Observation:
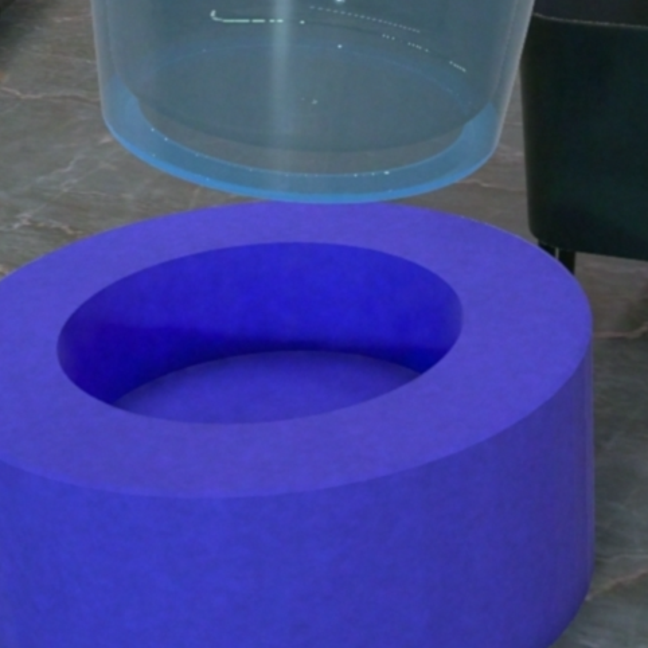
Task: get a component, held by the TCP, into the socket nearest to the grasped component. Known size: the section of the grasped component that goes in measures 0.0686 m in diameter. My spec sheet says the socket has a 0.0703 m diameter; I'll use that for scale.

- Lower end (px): (300, 121)
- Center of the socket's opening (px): (259, 325)
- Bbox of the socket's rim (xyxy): [58, 242, 463, 423]
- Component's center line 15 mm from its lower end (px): (307, 33)
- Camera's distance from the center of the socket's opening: 35.2 cm
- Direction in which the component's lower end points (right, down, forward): [-0.07, 0.85, 0.52]
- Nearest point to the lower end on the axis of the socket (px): (239, 114)
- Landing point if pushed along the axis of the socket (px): (318, 334)
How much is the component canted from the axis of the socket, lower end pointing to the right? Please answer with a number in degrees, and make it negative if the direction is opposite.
-9
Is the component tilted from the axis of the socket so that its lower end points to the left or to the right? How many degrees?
Left, 9 degrees
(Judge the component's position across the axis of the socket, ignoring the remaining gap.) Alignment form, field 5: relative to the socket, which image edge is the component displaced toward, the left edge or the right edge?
Right edge
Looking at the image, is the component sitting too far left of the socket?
No
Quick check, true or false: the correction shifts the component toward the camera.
False
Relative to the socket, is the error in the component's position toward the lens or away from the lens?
Toward the lens
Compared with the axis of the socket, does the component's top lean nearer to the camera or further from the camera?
Nearer
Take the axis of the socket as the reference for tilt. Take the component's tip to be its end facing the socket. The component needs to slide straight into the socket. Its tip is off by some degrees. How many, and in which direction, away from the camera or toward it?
3 degrees, away from the camera.
